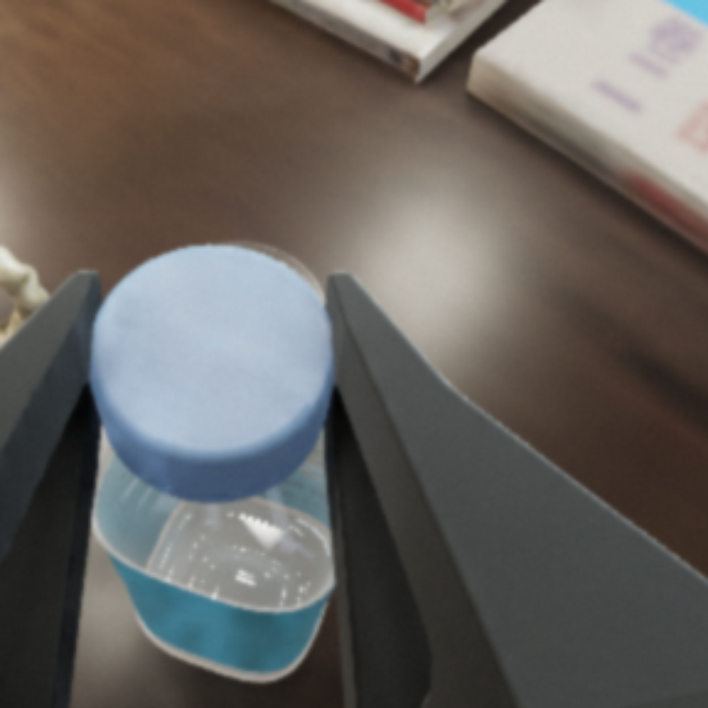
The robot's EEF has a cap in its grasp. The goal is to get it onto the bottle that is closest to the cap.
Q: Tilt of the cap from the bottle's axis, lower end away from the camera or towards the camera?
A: away

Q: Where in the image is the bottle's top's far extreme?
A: [236, 239]

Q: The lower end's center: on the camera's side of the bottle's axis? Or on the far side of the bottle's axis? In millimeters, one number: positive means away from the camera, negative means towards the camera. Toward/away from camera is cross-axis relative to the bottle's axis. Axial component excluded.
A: -17

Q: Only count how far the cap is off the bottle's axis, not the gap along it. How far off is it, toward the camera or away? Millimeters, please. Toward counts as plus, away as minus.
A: +17 mm

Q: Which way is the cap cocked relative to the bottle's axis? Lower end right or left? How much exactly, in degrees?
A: 1° left

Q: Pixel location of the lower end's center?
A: [213, 397]

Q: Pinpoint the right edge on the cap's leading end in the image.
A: [326, 394]

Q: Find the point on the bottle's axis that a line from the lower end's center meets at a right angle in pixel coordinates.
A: [238, 292]

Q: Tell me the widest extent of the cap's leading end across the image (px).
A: 226

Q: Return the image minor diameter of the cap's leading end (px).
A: 203

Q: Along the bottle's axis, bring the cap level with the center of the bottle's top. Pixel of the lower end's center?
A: [214, 412]

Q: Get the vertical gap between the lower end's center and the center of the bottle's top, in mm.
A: 4

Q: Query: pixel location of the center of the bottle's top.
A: [238, 309]
